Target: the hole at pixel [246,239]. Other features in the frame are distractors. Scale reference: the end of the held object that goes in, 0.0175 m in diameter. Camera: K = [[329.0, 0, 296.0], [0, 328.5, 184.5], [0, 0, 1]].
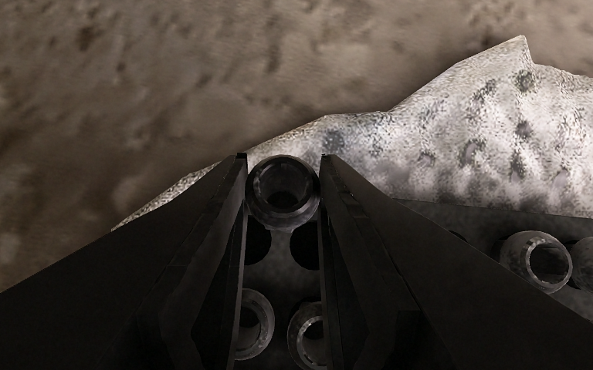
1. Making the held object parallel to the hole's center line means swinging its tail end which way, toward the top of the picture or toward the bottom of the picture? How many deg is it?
8° down

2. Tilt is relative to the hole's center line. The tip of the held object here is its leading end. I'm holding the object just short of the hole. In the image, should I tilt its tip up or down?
Up

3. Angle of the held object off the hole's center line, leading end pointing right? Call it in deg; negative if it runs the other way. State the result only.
0

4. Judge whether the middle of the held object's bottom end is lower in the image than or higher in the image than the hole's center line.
higher

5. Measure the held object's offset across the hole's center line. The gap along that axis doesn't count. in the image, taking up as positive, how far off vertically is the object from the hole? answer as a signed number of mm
+10 mm

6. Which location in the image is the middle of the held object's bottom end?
(281, 210)

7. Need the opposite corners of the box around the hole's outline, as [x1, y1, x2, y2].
[221, 215, 271, 265]

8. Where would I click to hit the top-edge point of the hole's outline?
(247, 214)

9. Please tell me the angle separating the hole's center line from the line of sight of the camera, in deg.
6

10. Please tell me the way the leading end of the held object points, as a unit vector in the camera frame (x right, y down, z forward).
[-0.05, 0.32, 0.95]

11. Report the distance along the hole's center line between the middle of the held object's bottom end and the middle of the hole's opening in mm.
Unclear from nearly end-on: probably 0 to 12 mm. A look from the side would help.

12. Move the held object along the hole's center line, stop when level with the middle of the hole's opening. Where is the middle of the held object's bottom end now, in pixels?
(281, 213)

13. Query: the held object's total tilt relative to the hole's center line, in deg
8
